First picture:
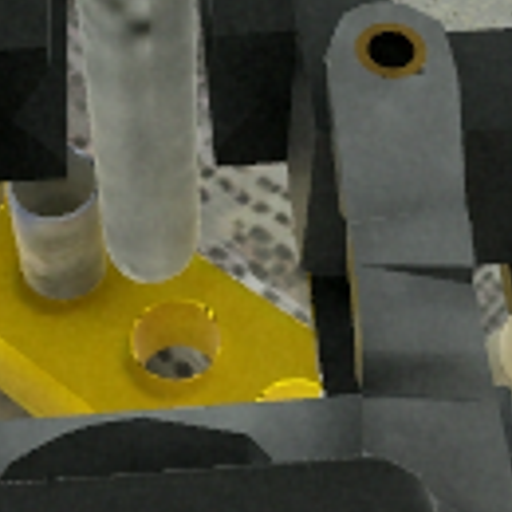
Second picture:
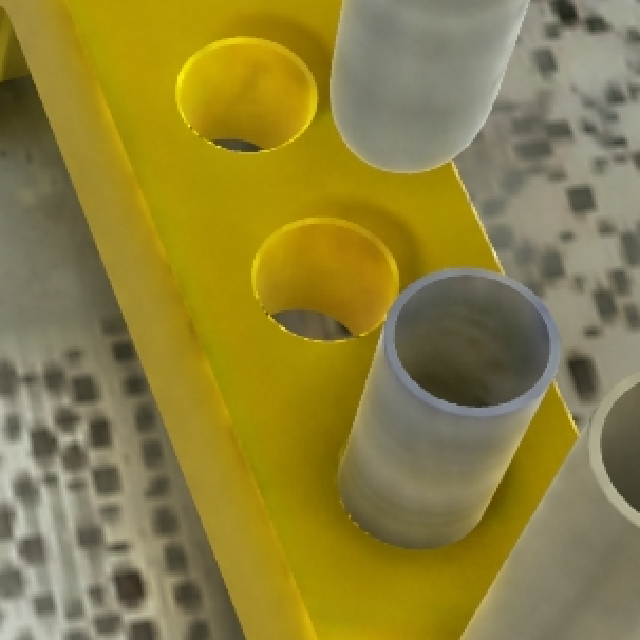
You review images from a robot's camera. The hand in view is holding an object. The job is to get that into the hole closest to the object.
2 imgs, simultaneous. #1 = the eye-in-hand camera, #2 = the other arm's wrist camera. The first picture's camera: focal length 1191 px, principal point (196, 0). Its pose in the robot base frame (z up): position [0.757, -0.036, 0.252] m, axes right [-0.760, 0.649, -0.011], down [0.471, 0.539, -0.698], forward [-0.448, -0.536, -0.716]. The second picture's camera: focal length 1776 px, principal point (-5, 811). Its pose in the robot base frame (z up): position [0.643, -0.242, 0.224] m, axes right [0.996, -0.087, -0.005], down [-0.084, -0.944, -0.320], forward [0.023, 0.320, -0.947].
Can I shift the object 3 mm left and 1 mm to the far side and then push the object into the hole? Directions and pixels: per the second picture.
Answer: Not yet. Swing the object's top 7° to the far side, pivoting on its lower end. Then make that move, and slide it straight in.
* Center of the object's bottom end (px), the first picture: (153, 256)
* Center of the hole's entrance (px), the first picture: (176, 338)
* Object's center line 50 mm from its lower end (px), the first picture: (137, 26)
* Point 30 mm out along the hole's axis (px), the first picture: (172, 249)
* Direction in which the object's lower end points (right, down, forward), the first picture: [0.02, 0.78, 0.62]
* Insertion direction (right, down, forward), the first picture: [0.01, 0.70, 0.72]
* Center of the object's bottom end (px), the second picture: (403, 122)
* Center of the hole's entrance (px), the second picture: (325, 279)
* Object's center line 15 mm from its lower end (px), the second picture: (427, 25)
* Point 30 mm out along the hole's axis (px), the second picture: (377, 96)
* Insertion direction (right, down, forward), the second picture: [0.01, 0.32, 0.95]
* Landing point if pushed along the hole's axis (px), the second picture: (350, 291)
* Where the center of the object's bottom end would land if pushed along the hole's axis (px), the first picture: (158, 339)

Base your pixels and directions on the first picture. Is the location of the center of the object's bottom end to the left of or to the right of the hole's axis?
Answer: Left

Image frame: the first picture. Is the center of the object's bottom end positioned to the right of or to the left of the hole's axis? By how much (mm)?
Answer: Left, 3 mm

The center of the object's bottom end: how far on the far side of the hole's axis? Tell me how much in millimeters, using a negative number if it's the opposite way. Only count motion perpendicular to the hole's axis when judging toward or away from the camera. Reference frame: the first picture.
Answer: 0
